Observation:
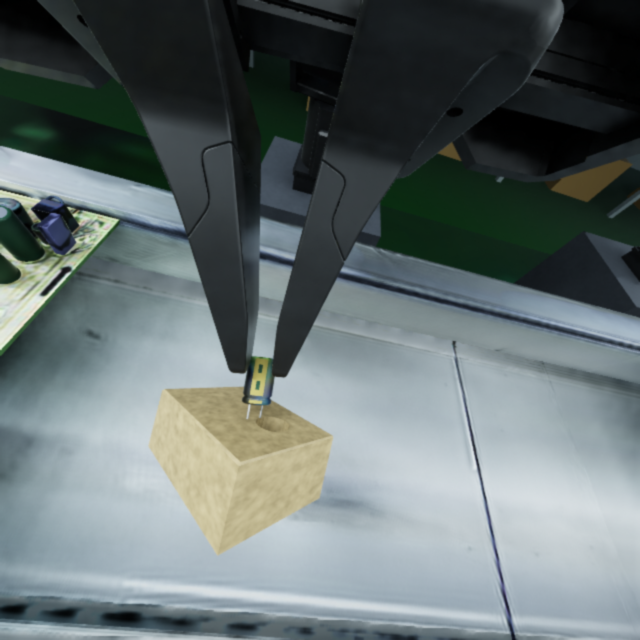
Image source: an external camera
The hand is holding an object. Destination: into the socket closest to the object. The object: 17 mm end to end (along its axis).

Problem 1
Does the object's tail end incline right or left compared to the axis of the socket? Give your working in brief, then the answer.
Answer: Leading end at (253, 418)
10 mm back along its center line: (259, 382)
If it were straight, that would be at (262, 384)
The difference has a component of 3.1 px left
At about 3.49 px/mm, that's 3.1 / 3.49 = 0.9 mm
Its tail end leans asin(0.9 / 10) = 5° that way, so its leading end points right
Answer: left
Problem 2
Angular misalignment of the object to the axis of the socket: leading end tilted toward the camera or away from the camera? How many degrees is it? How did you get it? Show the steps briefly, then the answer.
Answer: If it were straight, the object would be seen about 68° from end-on
It's seen about 80° from end-on
Its tail end leans 80 - 68 = 12° away from the camera, so its leading end points toward the camera
Answer: toward, 12°
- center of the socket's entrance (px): (273, 423)
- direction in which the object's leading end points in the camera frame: [-0.11, 0.97, -0.22]
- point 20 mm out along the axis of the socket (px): (289, 356)
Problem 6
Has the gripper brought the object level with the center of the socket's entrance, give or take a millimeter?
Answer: yes
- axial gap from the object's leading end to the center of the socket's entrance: 0.5 mm
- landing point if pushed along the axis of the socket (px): (253, 420)
